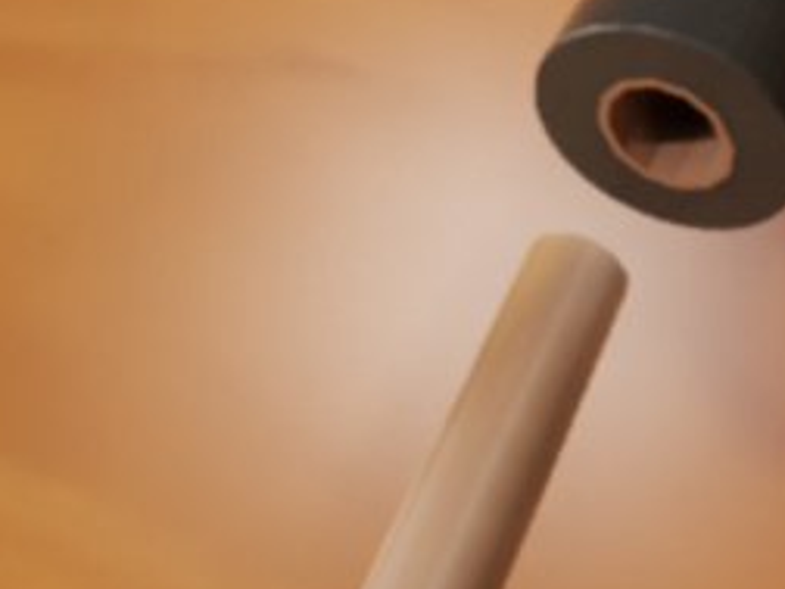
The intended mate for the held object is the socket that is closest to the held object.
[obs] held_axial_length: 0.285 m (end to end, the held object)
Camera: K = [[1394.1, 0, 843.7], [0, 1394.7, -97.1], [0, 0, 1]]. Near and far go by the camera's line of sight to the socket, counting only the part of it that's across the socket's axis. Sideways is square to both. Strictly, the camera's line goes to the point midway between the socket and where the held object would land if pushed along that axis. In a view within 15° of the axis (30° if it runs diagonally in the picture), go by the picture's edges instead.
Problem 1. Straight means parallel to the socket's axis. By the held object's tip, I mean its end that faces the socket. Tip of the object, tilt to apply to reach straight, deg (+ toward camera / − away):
-3°

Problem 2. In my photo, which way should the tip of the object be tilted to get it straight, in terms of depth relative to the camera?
Away from the camera

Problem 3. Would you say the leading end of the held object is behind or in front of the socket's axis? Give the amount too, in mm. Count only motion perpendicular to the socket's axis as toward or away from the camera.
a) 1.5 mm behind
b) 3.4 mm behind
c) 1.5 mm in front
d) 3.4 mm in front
c

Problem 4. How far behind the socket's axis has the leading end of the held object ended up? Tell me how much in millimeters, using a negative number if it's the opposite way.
-1.5
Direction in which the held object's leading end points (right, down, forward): [0.26, -0.66, 0.71]
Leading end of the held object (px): (581, 261)
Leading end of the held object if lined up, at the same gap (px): (592, 278)

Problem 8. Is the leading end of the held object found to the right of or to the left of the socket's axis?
Left

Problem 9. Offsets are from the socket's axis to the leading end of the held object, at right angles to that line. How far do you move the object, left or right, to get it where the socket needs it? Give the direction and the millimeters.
1.4 mm right
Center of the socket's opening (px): (665, 135)

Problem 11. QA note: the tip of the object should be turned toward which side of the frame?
Right

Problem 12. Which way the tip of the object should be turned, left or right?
It should be turned to the right.
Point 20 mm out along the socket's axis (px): (571, 319)
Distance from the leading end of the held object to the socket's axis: 2.1 mm
